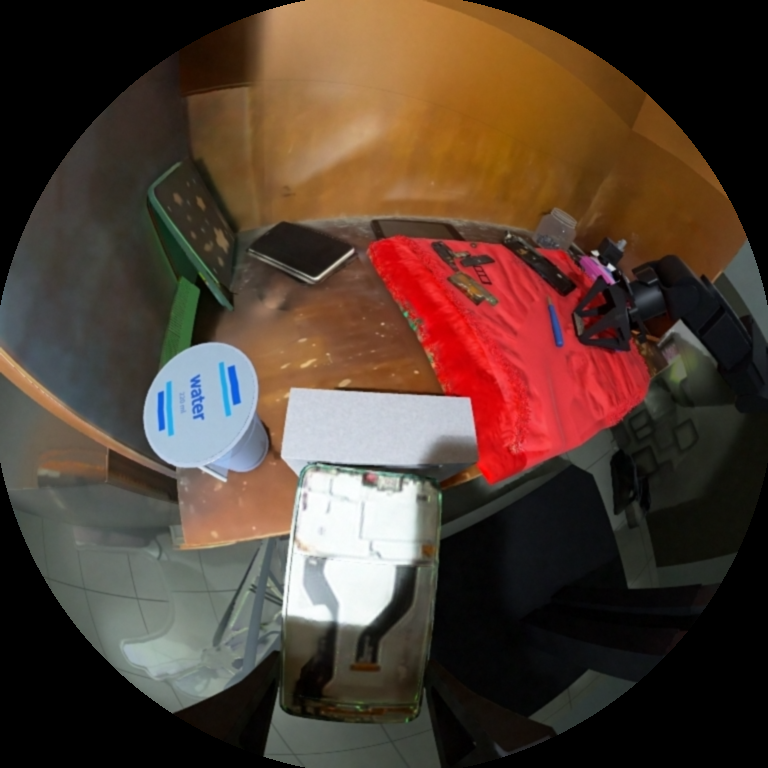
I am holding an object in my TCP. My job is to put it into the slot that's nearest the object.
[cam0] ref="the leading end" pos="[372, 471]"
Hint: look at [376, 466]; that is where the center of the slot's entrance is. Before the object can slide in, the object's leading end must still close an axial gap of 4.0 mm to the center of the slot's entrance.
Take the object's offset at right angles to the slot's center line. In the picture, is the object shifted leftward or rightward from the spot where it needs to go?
It's shifted leftward.

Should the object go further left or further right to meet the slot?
right

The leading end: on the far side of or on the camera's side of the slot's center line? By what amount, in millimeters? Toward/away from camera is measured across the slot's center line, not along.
Hard to tell from this view: probably between 11.0 mm to the camera's side and 0.0 mm. A closer look or another angle would help.

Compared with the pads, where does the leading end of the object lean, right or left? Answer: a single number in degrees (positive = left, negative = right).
-1

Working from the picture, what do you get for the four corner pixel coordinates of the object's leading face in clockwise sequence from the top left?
[308, 461], [435, 475], [432, 477], [310, 463]

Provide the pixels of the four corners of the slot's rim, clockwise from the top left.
[306, 461], [443, 465], [439, 467], [308, 464]

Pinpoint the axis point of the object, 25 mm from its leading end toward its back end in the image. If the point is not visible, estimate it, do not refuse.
[367, 520]

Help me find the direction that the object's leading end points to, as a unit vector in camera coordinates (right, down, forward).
[0.08, -0.86, 0.50]

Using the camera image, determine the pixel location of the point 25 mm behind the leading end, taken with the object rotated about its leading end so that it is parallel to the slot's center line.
[372, 521]

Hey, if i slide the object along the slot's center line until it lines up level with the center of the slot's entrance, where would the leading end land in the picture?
[372, 463]
